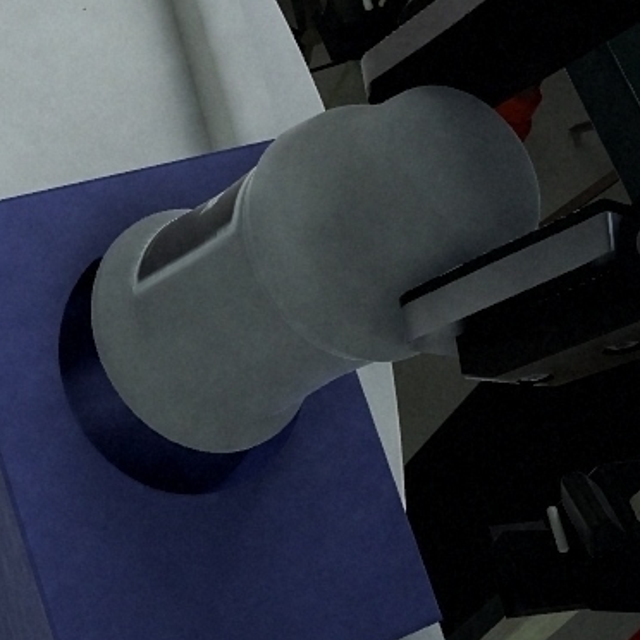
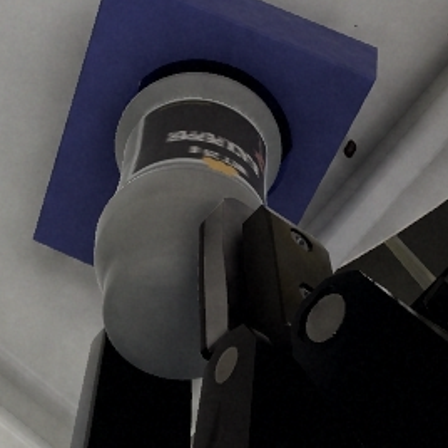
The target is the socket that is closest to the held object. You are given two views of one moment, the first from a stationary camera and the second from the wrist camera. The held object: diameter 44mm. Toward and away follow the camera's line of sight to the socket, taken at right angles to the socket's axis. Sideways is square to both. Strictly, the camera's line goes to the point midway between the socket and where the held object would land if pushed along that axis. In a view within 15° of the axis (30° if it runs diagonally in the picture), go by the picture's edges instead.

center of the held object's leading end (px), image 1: [200, 331]
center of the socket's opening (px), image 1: [186, 358]
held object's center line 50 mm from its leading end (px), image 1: [378, 226]
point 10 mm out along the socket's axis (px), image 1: [210, 347]
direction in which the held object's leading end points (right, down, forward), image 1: [-0.50, 0.34, 0.80]
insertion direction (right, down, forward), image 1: [-0.40, 0.25, 0.88]
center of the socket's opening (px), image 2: [203, 140]
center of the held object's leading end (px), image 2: [197, 146]
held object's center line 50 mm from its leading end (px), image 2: [184, 261]
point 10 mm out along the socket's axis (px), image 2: [195, 158]
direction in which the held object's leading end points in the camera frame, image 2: [0.10, -0.45, 0.89]
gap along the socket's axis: 9.6 mm
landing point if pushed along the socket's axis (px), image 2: [205, 130]
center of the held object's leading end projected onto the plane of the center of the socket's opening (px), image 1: [177, 342]
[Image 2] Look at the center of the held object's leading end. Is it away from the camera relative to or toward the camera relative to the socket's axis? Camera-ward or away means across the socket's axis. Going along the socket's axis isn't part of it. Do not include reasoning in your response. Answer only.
toward
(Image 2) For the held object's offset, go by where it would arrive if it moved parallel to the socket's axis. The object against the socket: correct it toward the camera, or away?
away
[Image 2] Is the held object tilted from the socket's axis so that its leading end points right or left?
left
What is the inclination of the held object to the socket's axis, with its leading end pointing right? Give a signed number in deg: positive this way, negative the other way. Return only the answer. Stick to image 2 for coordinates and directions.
-8
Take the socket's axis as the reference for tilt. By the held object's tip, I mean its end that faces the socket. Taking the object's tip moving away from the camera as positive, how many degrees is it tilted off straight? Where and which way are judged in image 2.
4°
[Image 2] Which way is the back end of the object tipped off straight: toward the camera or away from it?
The back end is tipped toward the camera.
